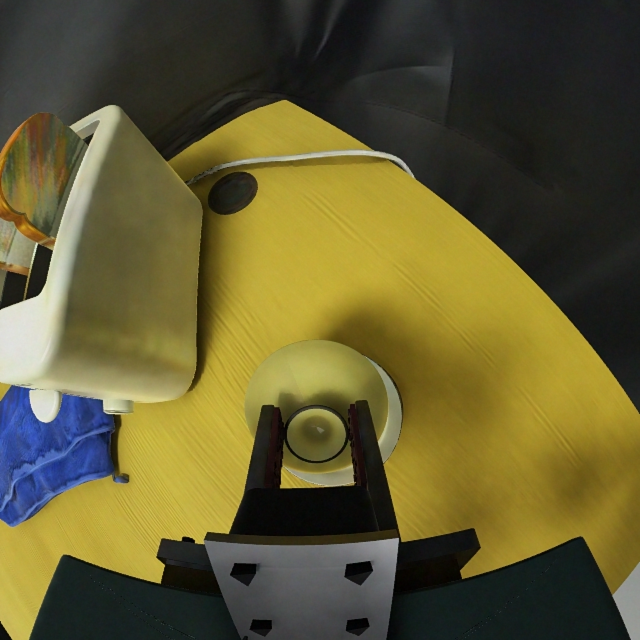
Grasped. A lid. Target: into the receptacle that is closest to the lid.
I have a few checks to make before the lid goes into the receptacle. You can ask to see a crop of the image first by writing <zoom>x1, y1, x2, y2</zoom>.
<zoom>200, 290, 450, 540</zoom>
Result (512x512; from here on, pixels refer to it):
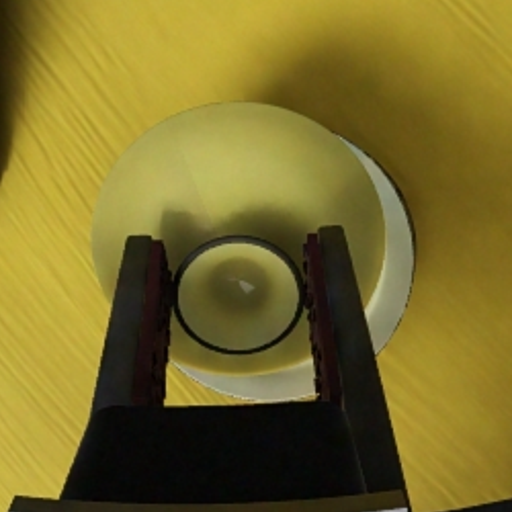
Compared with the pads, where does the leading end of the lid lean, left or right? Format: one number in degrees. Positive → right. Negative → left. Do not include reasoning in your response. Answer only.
0
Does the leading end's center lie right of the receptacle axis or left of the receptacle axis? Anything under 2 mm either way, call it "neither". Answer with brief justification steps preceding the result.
Leading end at [238, 247], receptacle at [267, 261]
Gap along the axis ≈ 37.7 mm
Pushed straight in, it lands at [256, 243]
Its miss has a component of 10.6 px left
Scale that way ≈ 3.24 px/mm
Offset = 10.6 / 3.24 = 3.3 mm
Answer: Left
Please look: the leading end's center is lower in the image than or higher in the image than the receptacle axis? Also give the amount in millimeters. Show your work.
Leading end at [238, 247], receptacle at [267, 261]
Gap along the axis ≈ 37.7 mm
Pushed straight in, it lands at [256, 243]
Its miss has a component of 17.5 px up in the image
Scale that way ≈ 3.21 px/mm
Offset = 17.5 / 3.21 = 5.5 mm
Answer: 5.5 mm higher
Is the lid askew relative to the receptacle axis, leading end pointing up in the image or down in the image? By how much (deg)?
19° up
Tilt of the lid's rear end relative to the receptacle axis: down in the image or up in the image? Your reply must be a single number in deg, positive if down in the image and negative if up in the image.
19
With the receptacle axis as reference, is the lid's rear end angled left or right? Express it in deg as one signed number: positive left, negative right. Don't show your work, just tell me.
-8
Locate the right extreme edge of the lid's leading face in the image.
[385, 238]
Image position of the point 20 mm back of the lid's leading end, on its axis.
[238, 278]
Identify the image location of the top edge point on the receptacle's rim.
[266, 122]
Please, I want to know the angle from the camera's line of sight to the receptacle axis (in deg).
7
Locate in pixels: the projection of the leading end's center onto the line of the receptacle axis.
[251, 268]
